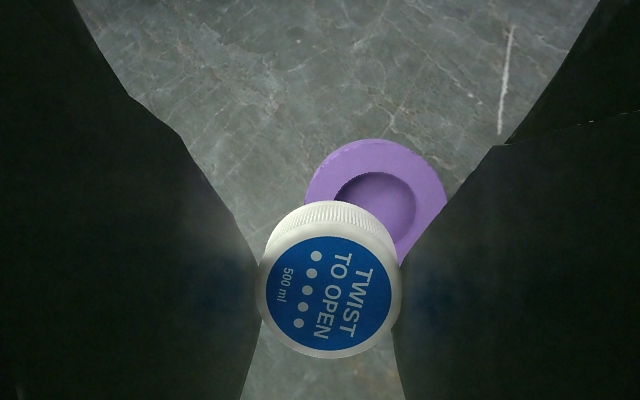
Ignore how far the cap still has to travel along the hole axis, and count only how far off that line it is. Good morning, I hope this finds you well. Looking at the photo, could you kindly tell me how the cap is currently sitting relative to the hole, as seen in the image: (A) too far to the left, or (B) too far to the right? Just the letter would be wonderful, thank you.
A
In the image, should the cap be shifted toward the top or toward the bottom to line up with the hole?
Toward the bottom
